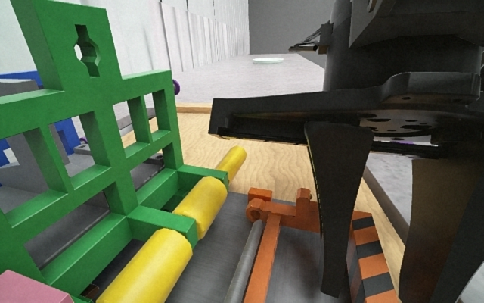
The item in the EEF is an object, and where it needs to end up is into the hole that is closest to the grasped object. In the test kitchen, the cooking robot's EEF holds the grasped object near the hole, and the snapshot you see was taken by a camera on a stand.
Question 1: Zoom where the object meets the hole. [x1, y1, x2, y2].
[210, 180, 310, 280]
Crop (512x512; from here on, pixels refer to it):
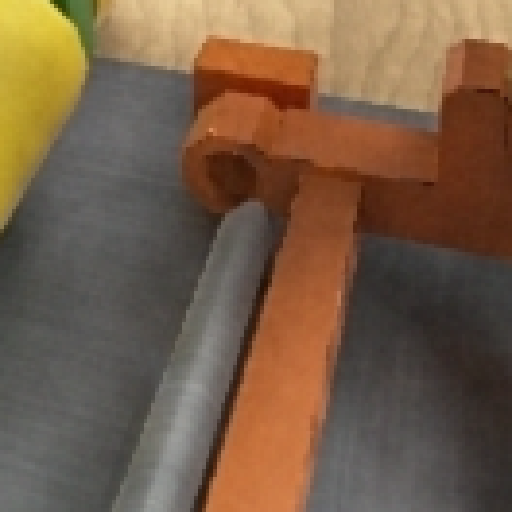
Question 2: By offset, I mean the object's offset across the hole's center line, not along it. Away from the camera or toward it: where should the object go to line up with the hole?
Away from it
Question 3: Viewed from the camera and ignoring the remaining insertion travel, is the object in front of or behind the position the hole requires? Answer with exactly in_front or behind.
in_front
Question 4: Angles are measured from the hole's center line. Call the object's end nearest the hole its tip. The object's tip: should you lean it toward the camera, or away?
toward
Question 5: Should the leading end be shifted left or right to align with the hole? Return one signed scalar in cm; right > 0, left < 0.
-0.40
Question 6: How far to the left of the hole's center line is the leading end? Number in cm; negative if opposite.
-0.40
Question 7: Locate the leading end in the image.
(254, 208)
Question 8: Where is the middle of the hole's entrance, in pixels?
(230, 178)
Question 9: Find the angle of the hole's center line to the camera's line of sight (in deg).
44°
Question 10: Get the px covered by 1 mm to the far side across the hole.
5.8
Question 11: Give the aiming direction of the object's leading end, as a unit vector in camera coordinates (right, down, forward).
[0.25, -0.24, 0.94]
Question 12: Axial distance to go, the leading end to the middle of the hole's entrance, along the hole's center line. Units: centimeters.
0.73 cm
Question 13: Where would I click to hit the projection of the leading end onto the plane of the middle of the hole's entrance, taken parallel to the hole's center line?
(267, 167)
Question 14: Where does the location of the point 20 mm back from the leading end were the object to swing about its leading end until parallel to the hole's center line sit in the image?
(210, 341)
